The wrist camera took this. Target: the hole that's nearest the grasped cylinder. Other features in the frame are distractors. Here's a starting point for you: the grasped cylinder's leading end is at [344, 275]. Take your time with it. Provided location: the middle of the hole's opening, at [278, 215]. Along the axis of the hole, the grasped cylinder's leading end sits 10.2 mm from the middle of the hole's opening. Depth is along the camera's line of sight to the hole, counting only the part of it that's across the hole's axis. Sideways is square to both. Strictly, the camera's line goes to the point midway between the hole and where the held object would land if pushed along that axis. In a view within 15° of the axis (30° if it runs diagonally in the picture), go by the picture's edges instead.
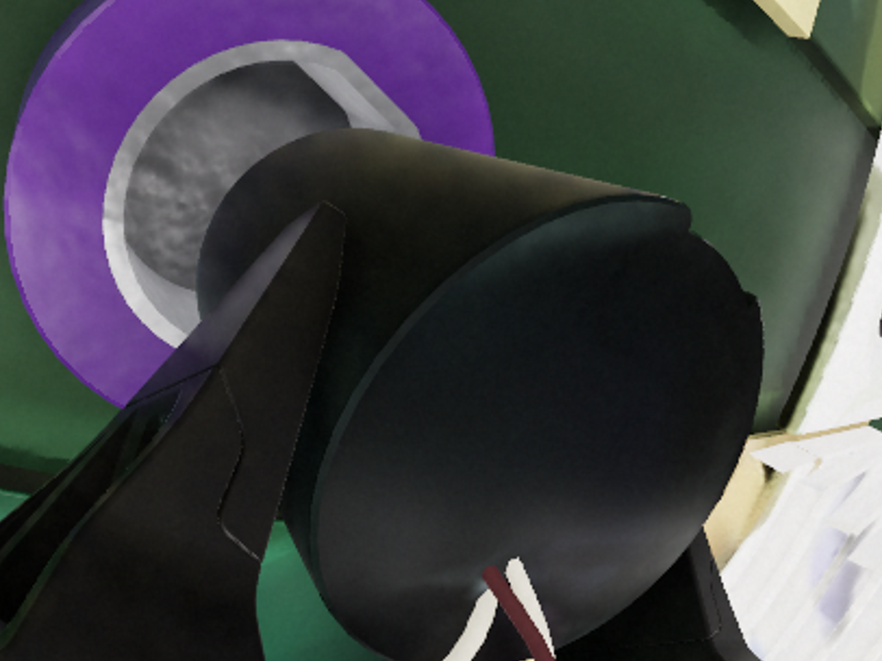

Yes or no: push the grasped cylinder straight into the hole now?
No. Swing the grasped cylinder's tail end 10 degrees away from the camera, pivoting on its leading end. Shift the grasped cylinder 20.3 mm towards the camera. Then push it straight in.
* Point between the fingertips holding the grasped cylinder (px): [491, 329]
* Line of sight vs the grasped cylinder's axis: 25 degrees
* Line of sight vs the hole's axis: 28 degrees
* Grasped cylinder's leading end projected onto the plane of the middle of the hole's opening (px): [328, 260]
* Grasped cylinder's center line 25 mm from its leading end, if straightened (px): [390, 318]
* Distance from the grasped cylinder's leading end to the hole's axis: 20.3 mm
